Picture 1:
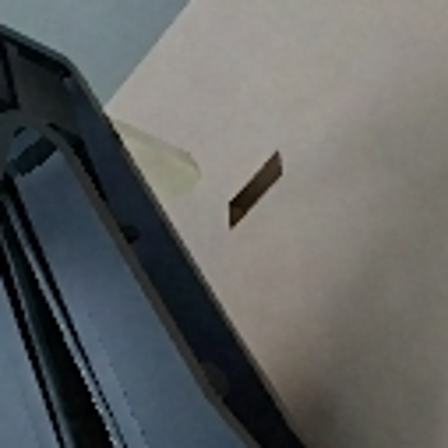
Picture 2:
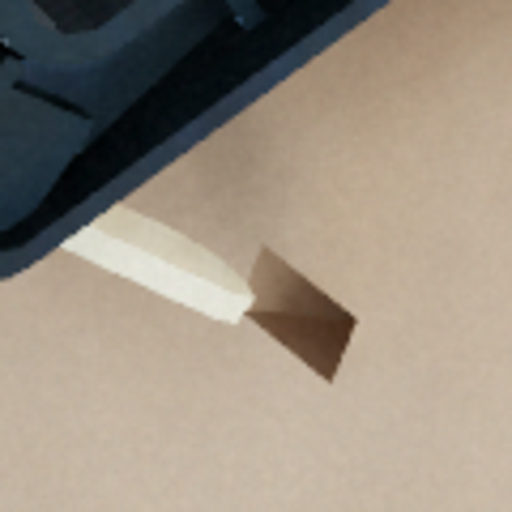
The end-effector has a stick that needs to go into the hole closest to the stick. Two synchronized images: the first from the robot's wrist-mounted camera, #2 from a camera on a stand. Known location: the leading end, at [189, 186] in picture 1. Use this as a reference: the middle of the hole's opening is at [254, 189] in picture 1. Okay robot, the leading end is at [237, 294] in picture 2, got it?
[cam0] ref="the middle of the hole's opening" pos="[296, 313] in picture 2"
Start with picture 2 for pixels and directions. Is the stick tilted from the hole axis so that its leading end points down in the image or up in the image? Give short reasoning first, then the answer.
Leading end at [237, 294]
10 mm back along its center line: [74, 217]
If it were straight, that would be at [69, 273]
The difference has a component of 56.3 px up in the image
At about 22.75 px/mm, that's 56.3 / 22.75 = 2.5 mm
Its tail end leans asin(2.5 / 10) = 14° that way, so its leading end points down in the image
So: down

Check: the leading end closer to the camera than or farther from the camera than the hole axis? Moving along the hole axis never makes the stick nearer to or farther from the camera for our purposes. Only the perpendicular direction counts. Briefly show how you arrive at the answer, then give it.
Picture 2: leading end at [237, 294], hole at [296, 313]
Picture 1: leading end at [189, 186], hole at [254, 189]
Let g be the gap along the axis, d the offset away from picture 2's camera, and s the offset downward in picture 2
s ≈ -0.5 mm
In picture 2 it looks 2.8 mm out along the axis: 0.73 g + 0.68 d = 2.8
In picture 1 it looks 2.0 mm across the axis (down is positive): -0.97 d - 0.25 s = 2.0
Solving: g = 5.6 mm, d = -1.9 mm
So: closer

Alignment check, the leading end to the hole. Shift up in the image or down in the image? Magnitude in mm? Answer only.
0.5 mm down

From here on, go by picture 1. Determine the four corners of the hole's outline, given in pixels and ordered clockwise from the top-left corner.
[279, 147], [282, 174], [230, 231], [228, 203]

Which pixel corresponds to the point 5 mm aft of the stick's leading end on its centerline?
[144, 167]

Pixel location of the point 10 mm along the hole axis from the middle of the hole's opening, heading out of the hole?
[154, 143]

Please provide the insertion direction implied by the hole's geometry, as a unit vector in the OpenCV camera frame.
[0.85, 0.39, 0.35]

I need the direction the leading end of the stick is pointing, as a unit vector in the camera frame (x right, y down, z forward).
[0.75, 0.33, 0.57]

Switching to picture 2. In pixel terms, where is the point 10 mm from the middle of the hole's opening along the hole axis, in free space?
[134, 294]

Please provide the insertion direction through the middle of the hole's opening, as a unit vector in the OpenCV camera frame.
[0.72, 0.14, 0.68]

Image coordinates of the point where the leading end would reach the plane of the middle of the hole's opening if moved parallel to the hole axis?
[326, 305]

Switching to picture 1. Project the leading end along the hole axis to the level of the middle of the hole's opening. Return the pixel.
[244, 211]

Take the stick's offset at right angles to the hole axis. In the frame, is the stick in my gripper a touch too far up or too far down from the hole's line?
down

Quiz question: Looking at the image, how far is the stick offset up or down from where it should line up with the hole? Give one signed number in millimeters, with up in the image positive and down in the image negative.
-2.0 mm

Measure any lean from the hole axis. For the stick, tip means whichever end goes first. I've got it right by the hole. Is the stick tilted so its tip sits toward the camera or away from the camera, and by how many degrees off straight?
Tip away from the camera, 15°

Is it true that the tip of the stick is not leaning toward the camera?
Yes
